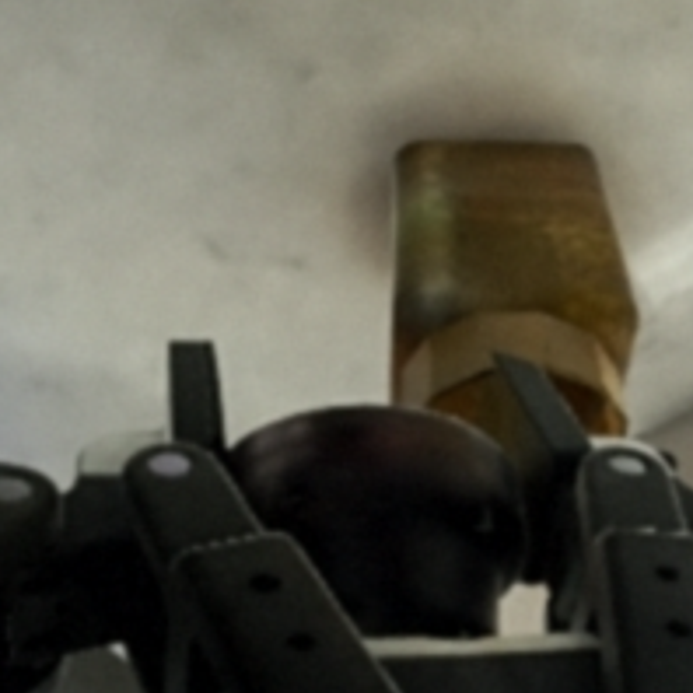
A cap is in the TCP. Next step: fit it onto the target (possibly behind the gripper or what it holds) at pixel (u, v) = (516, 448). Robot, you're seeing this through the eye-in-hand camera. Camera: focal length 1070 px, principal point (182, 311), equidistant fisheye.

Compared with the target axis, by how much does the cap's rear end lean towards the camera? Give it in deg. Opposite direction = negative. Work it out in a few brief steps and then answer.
Leading end at (359, 492)
20 mm back along its center line: (364, 609)
If it were straight, that would be at (356, 604)
The difference has a component of 5.6 px farther from the camera
At about 4.12 px/mm, that's 5.6 / 4.12 = 1.4 mm
Its rear end leans asin(1.4 / 20) = 4° that way, so its leading end points closer to the camera
=> -4
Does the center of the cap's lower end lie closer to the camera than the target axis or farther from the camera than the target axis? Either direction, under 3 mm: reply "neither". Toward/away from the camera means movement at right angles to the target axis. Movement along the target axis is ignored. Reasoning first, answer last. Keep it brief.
Leading end at (359, 492), target at (516, 448)
Gap along the axis ≈ 19.5 mm
Pushed straight on, it lands at (361, 398)
Its miss has a component of 61.2 px closer to the camera
Scale that way ≈ 4.22 px/mm
Offset = 61.2 / 4.22 = 14.5 mm
=> closer
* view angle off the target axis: 48°
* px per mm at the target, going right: 5.9
